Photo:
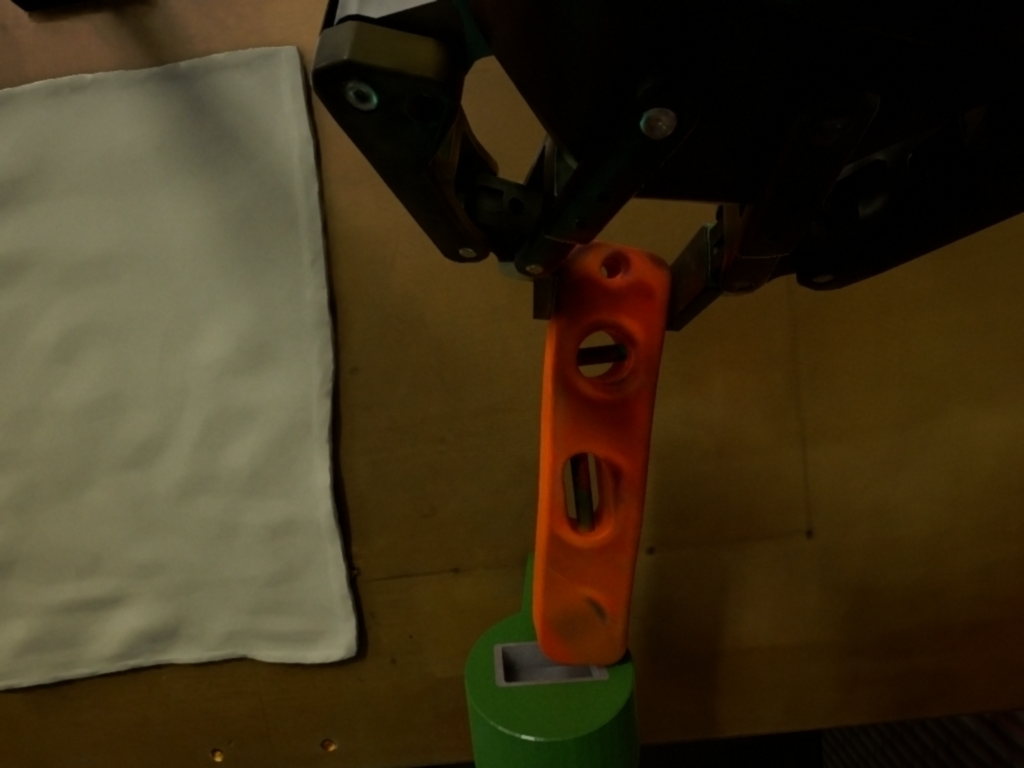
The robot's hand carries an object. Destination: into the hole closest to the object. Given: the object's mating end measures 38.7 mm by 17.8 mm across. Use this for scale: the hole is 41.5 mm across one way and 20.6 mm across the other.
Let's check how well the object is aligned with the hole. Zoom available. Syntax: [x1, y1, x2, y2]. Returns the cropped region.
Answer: [290, 200, 800, 710]
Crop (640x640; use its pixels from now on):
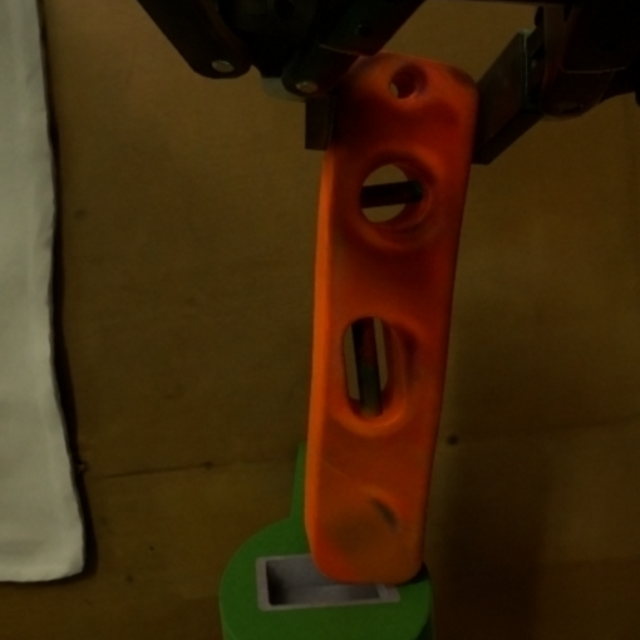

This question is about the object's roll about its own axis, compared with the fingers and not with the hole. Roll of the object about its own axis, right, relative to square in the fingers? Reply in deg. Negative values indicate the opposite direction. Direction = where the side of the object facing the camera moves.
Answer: 1

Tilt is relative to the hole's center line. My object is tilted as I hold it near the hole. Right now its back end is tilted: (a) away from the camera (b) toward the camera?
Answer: b

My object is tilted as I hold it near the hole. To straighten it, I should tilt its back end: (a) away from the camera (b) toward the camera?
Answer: a

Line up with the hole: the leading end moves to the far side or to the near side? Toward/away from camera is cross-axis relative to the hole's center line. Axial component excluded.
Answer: near side

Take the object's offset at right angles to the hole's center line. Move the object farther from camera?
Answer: No

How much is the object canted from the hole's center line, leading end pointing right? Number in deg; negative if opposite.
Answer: -8

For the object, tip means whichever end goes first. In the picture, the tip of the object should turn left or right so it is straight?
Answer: right

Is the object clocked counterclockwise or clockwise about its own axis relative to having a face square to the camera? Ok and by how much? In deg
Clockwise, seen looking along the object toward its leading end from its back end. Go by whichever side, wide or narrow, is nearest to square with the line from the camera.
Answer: counterclockwise, 12 degrees

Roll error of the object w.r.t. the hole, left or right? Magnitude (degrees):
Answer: right, 1 degree

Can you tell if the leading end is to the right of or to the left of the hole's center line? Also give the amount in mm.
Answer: right, 13 mm

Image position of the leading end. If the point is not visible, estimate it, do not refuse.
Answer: (359, 565)

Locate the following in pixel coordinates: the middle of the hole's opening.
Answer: (323, 578)

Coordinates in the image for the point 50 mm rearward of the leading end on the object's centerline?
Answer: (370, 433)

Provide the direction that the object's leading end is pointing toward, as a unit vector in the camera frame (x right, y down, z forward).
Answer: [-0.05, 0.99, 0.17]

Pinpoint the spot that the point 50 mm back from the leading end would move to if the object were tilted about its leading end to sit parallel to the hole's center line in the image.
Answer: (347, 430)

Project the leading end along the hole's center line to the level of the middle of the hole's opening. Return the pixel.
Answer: (359, 571)
